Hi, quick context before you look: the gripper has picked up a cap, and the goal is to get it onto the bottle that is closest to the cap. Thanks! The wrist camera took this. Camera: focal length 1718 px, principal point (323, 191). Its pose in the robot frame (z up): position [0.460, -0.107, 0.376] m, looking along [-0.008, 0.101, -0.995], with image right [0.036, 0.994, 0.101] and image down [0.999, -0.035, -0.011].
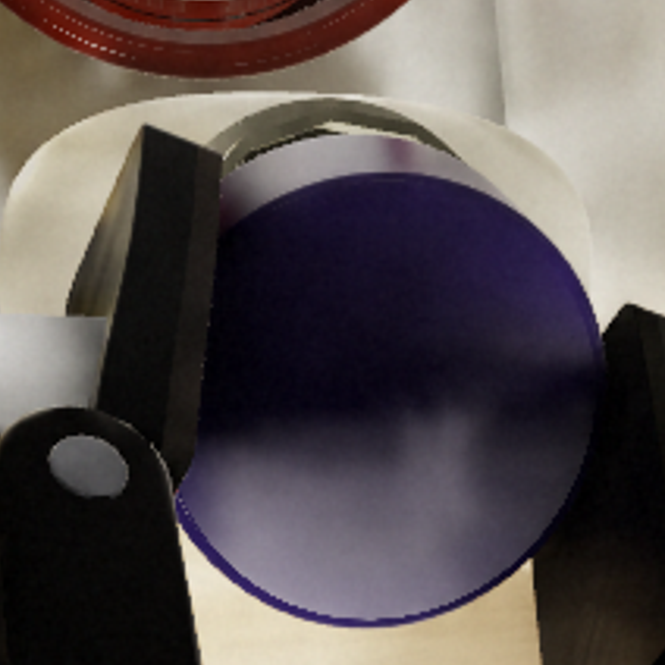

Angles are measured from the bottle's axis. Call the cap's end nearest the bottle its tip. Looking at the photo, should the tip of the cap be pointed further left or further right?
It should be pointed further right.
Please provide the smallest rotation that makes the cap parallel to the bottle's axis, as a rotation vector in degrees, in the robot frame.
[3, -12, 0]
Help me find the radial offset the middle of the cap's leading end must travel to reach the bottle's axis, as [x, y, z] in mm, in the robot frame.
[-5.3, 1.0, 0.0]
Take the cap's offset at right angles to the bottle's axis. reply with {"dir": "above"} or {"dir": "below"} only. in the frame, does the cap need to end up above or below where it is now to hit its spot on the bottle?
{"dir": "above"}
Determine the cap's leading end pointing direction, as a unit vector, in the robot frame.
[-0.21, -0.05, -0.98]
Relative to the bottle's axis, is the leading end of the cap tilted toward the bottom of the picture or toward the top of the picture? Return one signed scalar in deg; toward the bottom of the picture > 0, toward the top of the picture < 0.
-12.1
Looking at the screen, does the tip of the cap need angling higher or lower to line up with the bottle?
Lower
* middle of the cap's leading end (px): (348, 349)
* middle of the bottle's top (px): (344, 288)
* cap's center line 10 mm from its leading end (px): (367, 381)
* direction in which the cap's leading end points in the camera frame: [-0.15, -0.20, 0.97]
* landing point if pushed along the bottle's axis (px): (336, 341)
